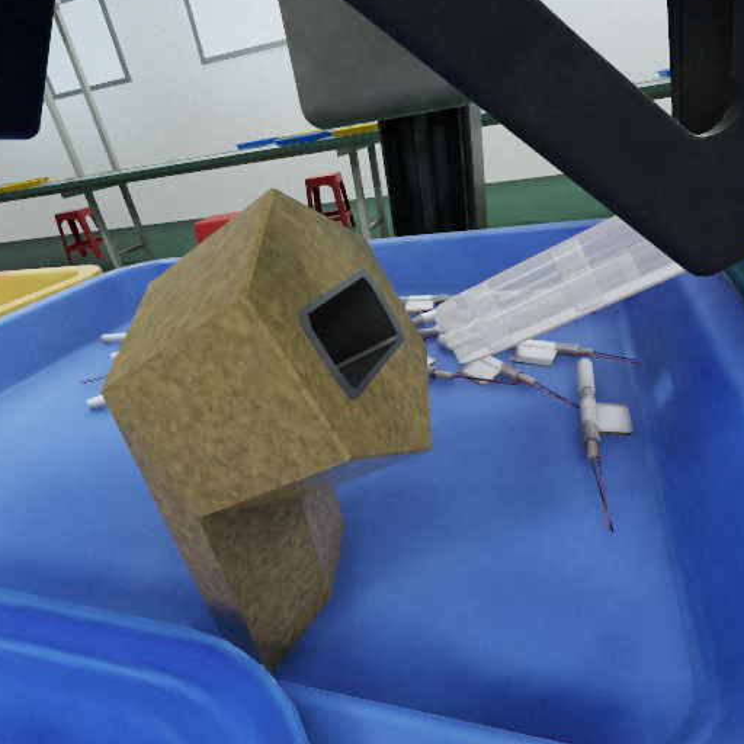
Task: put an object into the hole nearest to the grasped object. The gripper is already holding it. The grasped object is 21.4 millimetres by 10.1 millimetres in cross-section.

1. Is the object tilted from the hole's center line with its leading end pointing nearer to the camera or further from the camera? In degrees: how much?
Nearer, 4°
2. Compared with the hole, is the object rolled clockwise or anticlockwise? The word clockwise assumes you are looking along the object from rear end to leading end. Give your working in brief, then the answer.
Across its leading end, its midline runs from (434, 309) to (459, 364)
Matched to the hole, that would run from (432, 310) to (460, 362)
So it's rolled about 12° clockwise
=> Clockwise
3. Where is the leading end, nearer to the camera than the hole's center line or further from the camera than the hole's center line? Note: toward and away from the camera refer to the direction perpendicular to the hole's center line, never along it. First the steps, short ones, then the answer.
Leading end at (446, 337), hole at (359, 327)
Gap along the axis ≈ 8.3 mm
Pushed straight in, it lands at (405, 356)
Its miss has a component of 28.6 px further from the camera
Scale that way ≈ 2.66 px/mm
Offset = 28.6 / 2.66 = 10.8 mm
=> Further
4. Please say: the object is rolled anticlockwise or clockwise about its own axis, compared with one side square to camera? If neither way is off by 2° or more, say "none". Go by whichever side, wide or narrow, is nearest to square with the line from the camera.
none
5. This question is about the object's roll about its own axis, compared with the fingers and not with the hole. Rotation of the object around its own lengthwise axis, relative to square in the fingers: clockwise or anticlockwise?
Clockwise
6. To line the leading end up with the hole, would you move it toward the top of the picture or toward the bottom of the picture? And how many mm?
Up, 7.6 mm
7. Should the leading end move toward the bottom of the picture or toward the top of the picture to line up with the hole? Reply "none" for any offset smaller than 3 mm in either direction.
Up
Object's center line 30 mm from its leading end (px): (632, 250)
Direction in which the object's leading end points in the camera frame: [-0.83, 0.36, 0.42]
